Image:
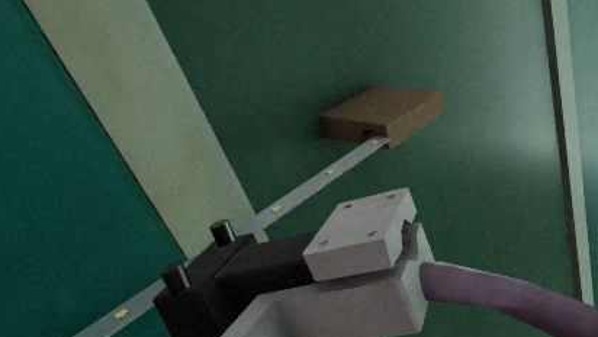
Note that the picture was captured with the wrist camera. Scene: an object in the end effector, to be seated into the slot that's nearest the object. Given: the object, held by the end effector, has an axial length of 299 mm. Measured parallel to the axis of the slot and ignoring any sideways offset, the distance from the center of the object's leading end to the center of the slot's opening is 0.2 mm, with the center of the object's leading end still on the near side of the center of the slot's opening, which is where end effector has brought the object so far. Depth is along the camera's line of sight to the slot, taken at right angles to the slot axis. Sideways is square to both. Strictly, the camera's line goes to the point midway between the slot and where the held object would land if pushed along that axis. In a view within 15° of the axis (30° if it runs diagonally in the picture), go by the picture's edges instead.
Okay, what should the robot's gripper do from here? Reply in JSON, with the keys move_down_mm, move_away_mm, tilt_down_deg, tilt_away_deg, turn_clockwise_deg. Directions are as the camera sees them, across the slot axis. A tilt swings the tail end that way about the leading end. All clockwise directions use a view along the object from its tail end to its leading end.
{"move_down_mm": -4.8, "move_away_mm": 5.4, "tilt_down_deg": 1, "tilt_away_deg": 0, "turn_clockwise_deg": 0}
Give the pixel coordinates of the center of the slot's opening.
[371, 133]
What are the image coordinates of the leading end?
[382, 138]
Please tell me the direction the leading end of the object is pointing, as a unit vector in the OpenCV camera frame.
[0.62, -0.38, 0.68]
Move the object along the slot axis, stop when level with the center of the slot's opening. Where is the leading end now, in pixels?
[382, 138]
